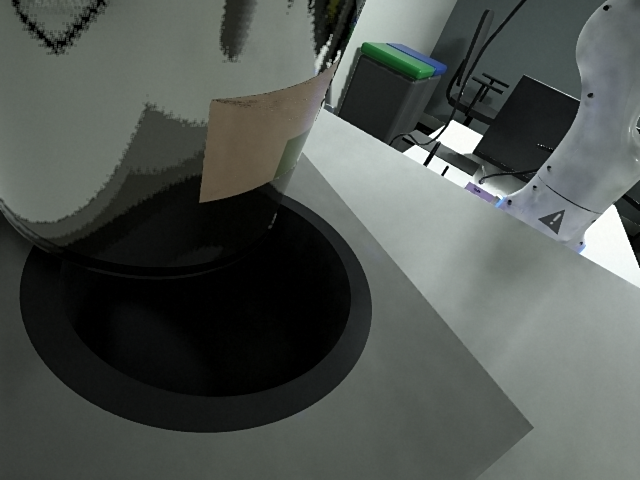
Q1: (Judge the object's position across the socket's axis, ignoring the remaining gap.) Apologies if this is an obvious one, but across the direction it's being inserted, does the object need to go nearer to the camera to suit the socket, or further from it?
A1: nearer

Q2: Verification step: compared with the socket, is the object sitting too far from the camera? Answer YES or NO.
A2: YES

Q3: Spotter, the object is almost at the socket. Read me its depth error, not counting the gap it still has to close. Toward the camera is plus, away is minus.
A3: -25.8 mm

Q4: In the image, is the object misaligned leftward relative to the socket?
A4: Yes

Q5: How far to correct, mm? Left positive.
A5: -21.1 mm

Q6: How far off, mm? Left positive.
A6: 21.1 mm

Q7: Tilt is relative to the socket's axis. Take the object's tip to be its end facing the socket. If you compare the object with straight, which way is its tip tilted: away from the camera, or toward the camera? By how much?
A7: Away from the camera, 5 degrees

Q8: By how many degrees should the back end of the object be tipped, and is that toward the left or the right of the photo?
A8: 3°, toward the left.

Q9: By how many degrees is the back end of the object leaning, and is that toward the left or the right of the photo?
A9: 3°, toward the right.

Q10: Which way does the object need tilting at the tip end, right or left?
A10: Right
